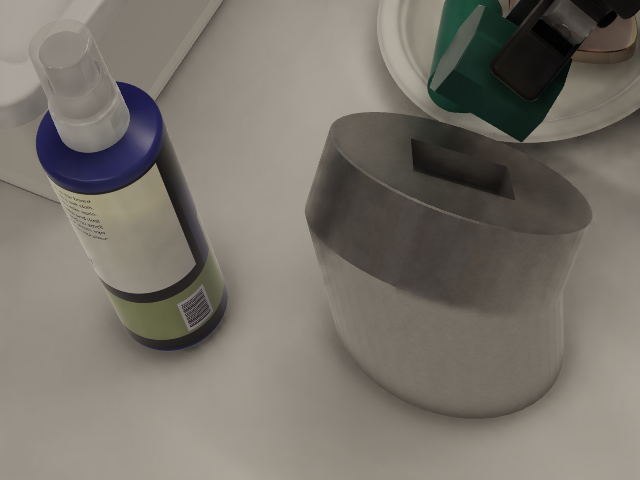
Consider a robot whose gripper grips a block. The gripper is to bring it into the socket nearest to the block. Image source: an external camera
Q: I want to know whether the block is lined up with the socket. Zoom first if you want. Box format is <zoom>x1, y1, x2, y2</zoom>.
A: <zoom>400, 20, 630, 250</zoom>
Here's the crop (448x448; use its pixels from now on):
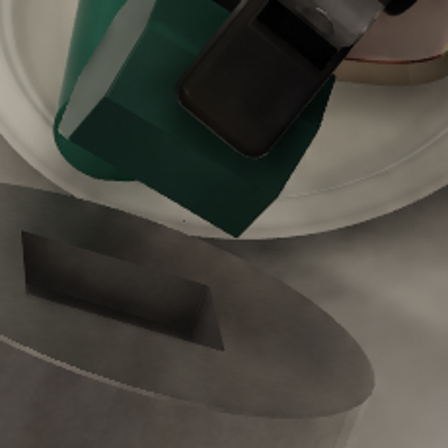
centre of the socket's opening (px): [120, 289]
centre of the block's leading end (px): [146, 184]
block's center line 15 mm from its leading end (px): [184, 120]
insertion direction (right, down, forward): [-0.29, 0.88, 0.38]
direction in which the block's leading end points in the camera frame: [-0.51, 0.85, 0.14]
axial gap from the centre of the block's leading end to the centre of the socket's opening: 22.0 mm
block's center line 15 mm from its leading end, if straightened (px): [170, 116]
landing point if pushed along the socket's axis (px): [111, 281]

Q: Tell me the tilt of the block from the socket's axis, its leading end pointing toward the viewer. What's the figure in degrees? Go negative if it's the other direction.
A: 15

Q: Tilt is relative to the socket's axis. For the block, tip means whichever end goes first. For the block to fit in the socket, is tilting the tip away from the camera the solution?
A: Yes

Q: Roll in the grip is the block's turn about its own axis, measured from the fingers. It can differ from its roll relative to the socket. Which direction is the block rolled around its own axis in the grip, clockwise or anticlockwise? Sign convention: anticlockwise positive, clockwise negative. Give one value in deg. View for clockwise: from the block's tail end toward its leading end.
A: 1

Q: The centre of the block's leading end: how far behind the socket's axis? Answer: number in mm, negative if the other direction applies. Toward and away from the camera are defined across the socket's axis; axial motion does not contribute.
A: 2.9

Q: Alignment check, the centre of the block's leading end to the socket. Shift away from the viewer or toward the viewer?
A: toward

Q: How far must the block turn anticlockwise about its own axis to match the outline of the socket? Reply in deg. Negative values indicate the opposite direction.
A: 0

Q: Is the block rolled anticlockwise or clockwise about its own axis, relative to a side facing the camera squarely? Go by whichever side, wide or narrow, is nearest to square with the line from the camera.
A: anticlockwise

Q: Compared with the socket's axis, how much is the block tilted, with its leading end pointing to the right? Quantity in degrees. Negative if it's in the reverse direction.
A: -11
